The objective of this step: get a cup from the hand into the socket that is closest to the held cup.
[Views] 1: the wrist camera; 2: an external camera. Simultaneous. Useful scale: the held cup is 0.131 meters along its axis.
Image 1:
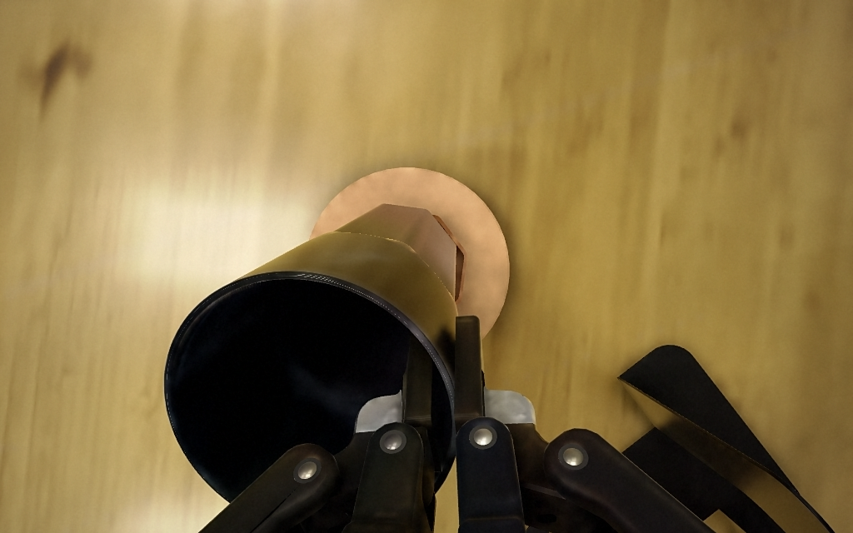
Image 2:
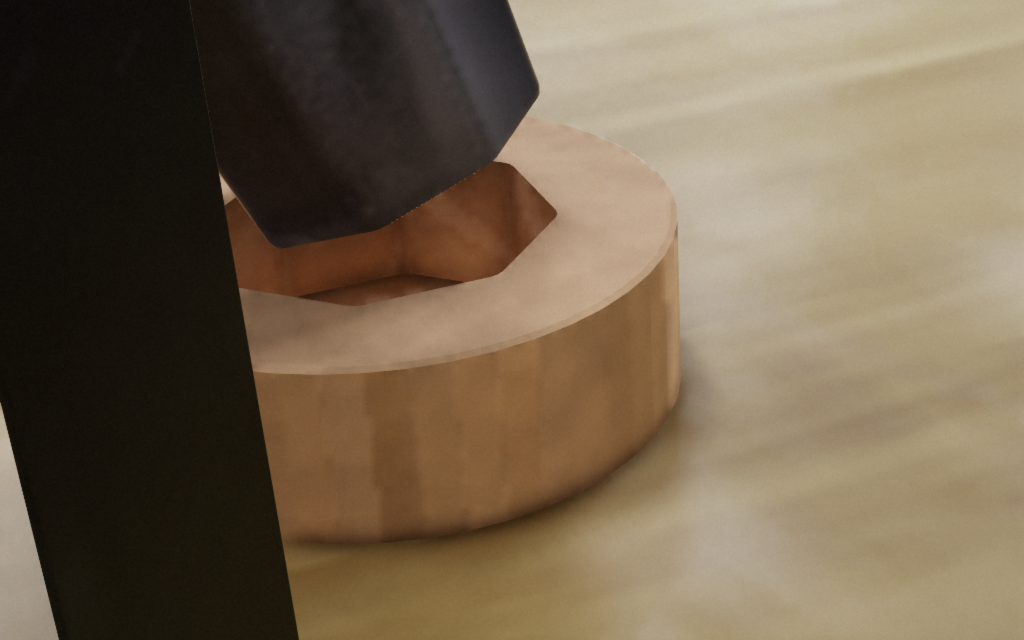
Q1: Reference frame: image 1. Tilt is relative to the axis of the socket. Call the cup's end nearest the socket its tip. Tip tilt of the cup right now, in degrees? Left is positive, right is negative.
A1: -8°

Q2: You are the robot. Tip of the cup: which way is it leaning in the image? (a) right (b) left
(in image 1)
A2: a

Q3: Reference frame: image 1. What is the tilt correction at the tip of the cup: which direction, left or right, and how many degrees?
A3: Left, 8°

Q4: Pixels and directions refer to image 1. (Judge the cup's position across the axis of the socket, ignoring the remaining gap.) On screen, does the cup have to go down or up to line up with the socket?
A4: Down

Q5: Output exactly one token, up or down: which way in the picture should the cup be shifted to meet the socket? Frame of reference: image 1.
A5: down

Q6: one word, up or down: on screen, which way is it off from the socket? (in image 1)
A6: up

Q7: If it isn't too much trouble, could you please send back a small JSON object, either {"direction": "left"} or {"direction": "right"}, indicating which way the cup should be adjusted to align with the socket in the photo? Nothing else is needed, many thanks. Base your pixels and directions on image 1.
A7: {"direction": "right"}

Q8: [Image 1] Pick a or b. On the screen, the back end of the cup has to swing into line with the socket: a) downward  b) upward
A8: b

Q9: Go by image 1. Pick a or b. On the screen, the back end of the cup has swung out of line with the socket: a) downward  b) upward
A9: a
